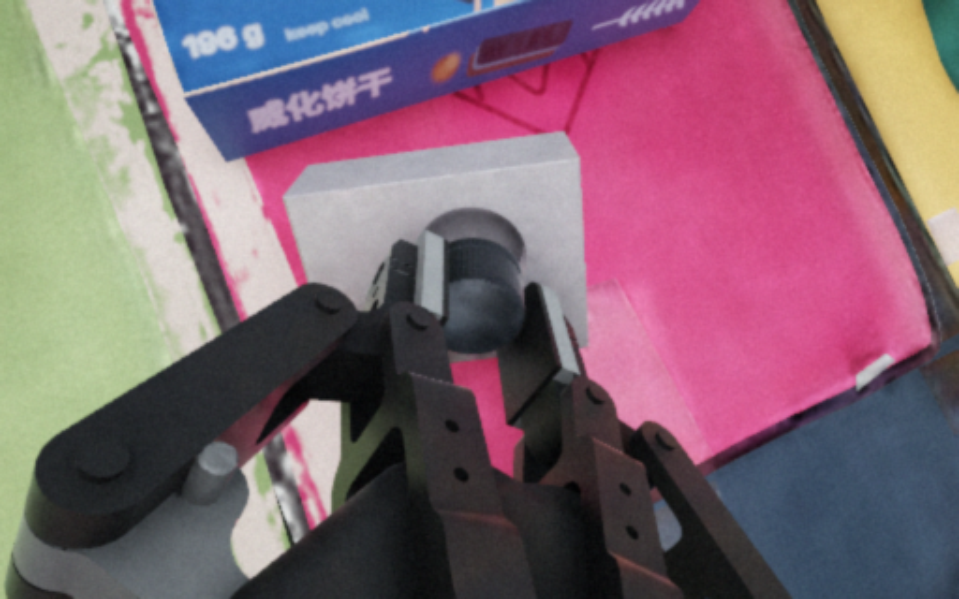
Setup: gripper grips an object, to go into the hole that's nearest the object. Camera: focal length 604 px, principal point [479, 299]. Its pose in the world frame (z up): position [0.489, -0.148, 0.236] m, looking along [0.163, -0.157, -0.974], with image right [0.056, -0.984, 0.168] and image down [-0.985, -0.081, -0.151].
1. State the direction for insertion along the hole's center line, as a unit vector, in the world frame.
[0.61, -0.08, -0.79]

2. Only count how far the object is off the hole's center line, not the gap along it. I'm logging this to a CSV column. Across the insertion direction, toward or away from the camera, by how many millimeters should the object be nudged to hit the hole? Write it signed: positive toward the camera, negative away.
3.9

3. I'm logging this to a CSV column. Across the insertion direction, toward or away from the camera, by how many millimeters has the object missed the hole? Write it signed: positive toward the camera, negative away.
-3.9

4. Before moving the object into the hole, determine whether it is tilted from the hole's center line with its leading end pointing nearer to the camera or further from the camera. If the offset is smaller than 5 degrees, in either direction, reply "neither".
nearer

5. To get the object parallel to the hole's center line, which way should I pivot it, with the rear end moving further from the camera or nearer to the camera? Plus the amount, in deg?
nearer, 10 degrees

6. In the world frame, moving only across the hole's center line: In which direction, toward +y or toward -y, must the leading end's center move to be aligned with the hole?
+y

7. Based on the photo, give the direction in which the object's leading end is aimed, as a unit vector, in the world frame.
[0.75, -0.06, -0.66]

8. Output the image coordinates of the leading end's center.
[472, 278]

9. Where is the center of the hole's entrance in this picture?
[470, 260]

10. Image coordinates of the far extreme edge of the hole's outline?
[471, 310]

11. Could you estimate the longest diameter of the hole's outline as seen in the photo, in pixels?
113 px

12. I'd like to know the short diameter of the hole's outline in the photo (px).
102 px

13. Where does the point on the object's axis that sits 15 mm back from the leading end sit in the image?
[473, 312]

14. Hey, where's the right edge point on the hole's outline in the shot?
[527, 260]

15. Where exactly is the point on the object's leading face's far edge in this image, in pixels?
[473, 316]

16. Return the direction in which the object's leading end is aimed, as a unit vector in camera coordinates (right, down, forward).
[-0.01, -0.63, 0.78]

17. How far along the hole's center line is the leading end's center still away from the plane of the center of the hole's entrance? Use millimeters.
3.3 mm

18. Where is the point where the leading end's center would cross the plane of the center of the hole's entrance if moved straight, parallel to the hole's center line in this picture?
[472, 273]
